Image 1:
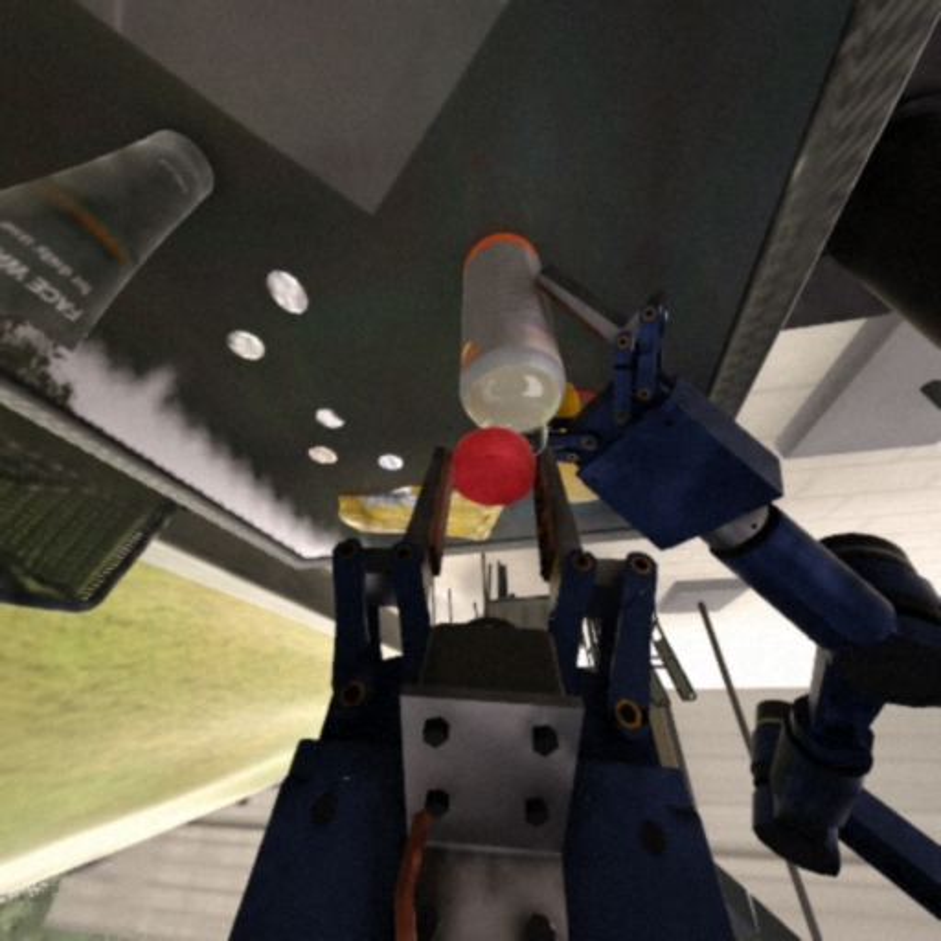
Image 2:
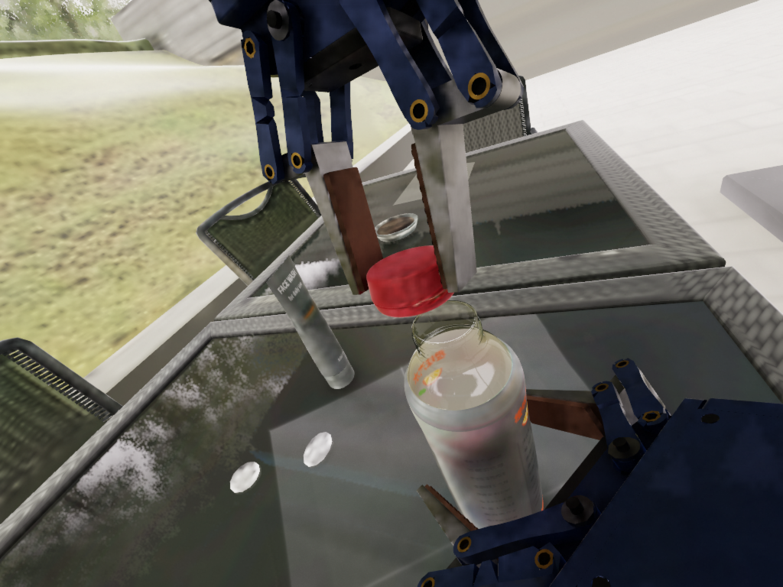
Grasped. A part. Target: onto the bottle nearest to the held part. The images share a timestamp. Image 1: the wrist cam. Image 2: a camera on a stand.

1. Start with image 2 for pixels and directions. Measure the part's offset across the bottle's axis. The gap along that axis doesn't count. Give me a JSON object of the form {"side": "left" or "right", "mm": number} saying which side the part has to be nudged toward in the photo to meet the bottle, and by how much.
{"side": "right", "mm": 8}
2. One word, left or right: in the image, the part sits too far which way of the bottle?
left
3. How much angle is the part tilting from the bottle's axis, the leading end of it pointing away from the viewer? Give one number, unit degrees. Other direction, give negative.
-8
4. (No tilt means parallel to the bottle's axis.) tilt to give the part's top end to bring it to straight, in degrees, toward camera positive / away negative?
+8°
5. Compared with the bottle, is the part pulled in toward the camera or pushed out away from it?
Pushed out
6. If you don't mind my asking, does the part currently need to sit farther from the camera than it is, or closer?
closer
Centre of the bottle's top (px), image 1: (516,443)
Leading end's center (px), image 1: (493,454)
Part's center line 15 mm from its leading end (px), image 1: (493,478)
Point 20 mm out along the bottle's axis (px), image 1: (519,475)
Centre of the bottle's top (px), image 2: (443,320)
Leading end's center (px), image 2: (416,296)
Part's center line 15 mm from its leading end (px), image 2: (407,267)
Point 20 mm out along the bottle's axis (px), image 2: (432,284)
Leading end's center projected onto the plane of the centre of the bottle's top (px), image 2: (422,313)
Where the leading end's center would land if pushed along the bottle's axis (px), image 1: (493,438)
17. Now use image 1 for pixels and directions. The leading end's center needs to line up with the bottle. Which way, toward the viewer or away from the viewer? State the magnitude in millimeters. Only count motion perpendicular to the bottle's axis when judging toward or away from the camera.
Away, 5 mm
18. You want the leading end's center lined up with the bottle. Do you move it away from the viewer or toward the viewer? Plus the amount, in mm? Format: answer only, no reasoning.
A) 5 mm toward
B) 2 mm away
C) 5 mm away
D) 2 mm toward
C
